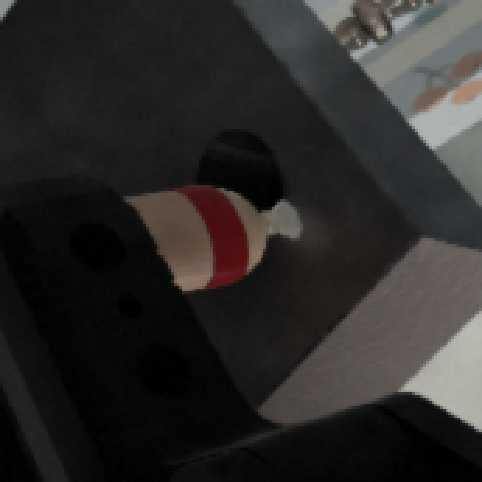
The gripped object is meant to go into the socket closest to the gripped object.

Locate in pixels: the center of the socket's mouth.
x=238, y=186
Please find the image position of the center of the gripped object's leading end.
x=288, y=219
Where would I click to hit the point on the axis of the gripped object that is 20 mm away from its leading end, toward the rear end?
x=174, y=240
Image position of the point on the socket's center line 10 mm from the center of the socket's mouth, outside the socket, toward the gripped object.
x=194, y=175
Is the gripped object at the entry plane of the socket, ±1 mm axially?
yes
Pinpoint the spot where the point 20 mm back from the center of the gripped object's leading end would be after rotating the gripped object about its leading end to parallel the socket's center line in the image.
x=195, y=197
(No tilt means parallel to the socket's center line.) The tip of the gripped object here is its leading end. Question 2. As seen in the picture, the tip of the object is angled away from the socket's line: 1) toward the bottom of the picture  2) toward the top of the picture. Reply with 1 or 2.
2
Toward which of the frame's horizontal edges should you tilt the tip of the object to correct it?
Toward the bottom edge
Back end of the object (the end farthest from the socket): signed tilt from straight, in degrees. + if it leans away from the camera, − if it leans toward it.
9.3°
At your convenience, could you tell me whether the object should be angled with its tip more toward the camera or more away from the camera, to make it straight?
Away
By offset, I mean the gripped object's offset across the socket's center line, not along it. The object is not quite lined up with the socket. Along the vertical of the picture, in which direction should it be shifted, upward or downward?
Upward
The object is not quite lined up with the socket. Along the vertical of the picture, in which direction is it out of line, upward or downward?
Downward
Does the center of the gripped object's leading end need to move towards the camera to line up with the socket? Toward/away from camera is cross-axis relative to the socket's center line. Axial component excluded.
no
